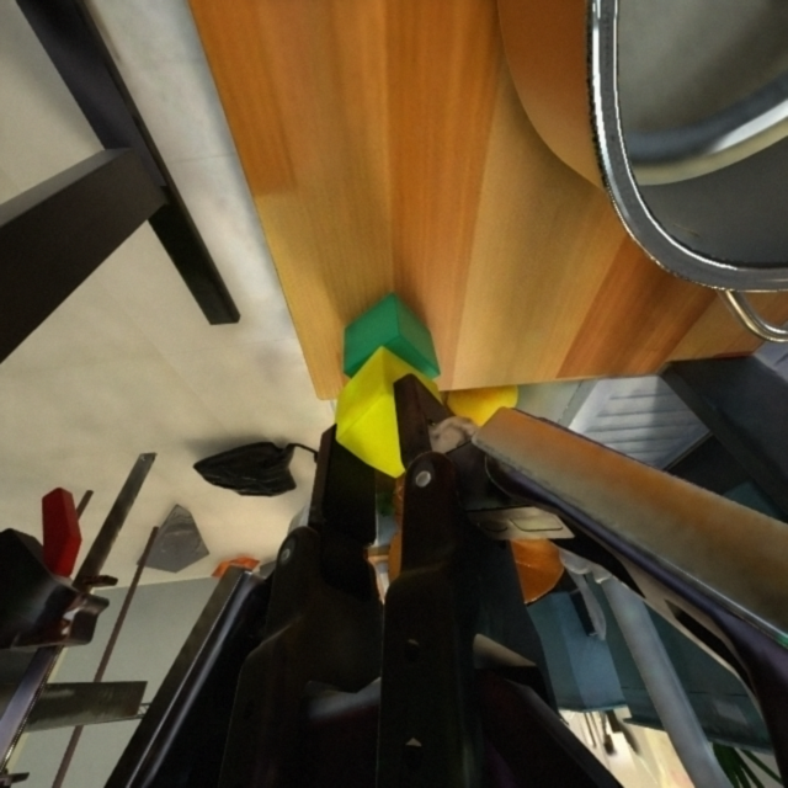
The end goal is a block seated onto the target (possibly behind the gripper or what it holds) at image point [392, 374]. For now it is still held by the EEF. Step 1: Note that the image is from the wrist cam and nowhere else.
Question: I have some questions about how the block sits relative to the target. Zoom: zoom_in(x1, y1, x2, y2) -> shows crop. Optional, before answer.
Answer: zoom_in(270, 270, 480, 480)
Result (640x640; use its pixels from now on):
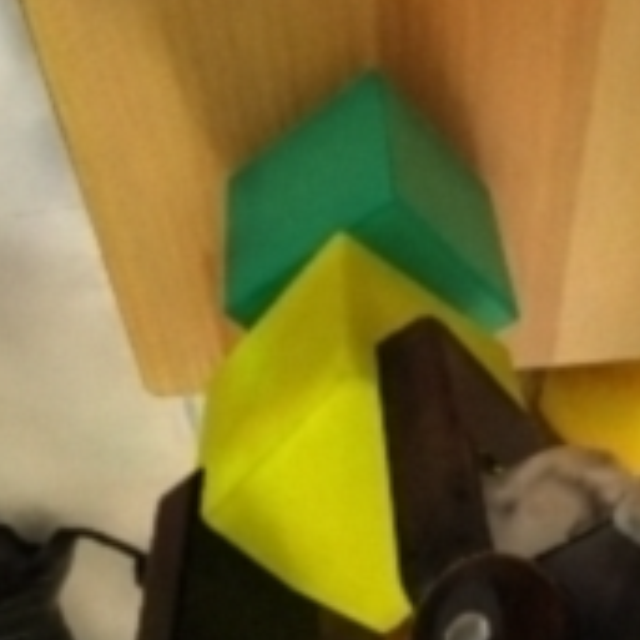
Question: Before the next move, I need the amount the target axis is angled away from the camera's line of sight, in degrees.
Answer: 46°
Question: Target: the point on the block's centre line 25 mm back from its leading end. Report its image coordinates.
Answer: [366, 491]
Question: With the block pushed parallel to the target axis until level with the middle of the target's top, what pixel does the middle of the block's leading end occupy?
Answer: [355, 339]
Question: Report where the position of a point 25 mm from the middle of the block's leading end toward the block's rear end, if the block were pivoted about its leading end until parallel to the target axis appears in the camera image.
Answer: [371, 522]
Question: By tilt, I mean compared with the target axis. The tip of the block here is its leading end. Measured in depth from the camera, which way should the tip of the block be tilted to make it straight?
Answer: Toward the camera
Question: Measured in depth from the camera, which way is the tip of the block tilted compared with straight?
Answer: Away from the camera
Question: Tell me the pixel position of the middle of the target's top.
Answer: [374, 318]
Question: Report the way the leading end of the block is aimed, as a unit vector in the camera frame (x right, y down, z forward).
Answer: [-0.06, -0.59, 0.80]
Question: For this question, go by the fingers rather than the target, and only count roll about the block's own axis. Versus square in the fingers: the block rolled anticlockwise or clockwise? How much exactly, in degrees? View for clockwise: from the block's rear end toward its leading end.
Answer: anticlockwise, 12°
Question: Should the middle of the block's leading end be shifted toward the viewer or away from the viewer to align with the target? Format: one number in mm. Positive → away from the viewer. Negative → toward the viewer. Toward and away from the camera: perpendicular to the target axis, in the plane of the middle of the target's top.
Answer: -3.8
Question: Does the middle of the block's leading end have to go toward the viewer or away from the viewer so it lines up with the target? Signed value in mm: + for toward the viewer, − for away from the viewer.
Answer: +3.8
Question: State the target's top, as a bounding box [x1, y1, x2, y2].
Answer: [219, 196, 523, 415]
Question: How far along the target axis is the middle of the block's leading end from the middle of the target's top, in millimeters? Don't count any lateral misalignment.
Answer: 4.4 mm
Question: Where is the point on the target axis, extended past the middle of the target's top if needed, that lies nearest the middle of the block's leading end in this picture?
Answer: [377, 342]
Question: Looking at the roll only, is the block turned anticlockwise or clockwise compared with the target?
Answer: anticlockwise
